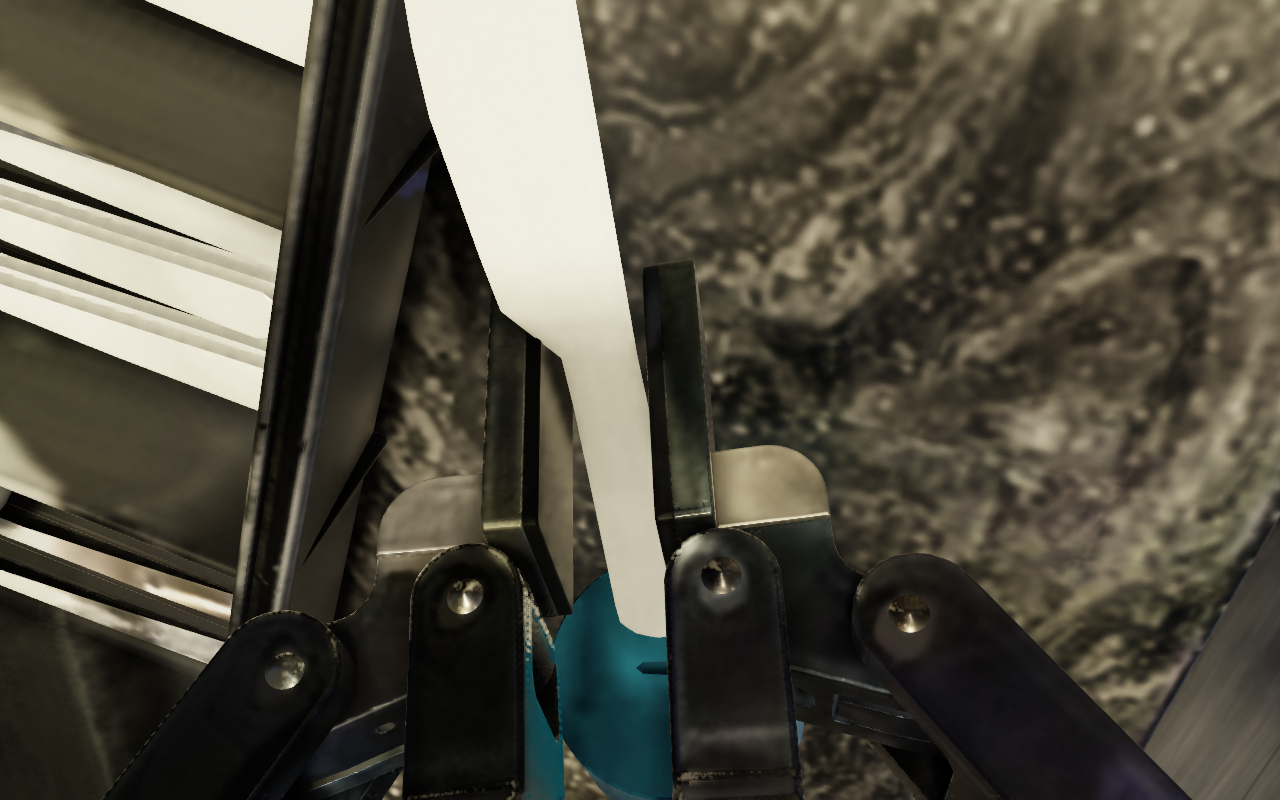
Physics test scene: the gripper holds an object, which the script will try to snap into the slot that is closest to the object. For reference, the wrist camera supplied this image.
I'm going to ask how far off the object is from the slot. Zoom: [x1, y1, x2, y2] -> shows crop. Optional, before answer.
[520, 510, 740, 730]
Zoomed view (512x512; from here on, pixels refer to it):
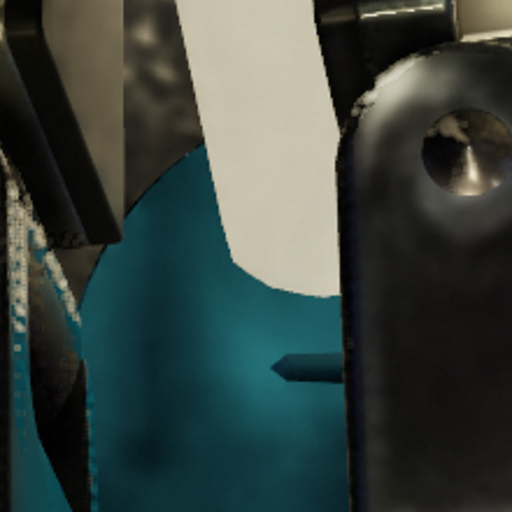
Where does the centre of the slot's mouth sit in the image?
(355, 367)
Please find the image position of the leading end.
(326, 287)
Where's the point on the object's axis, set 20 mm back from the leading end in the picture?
(293, 163)
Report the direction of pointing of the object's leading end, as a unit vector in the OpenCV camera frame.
[0.13, 0.58, 0.81]
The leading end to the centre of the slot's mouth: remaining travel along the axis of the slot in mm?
19 mm
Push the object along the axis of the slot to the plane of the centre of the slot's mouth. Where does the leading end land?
(354, 363)
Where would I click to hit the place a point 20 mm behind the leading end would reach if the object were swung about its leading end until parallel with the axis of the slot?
(290, 191)
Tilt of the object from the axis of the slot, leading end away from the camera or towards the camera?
towards
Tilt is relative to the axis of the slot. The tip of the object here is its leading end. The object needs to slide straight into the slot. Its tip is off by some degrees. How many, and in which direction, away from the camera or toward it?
5 degrees, toward the camera.
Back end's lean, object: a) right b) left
a
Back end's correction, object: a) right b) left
b
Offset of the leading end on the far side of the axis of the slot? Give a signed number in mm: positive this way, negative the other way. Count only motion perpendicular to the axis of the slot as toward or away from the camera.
0
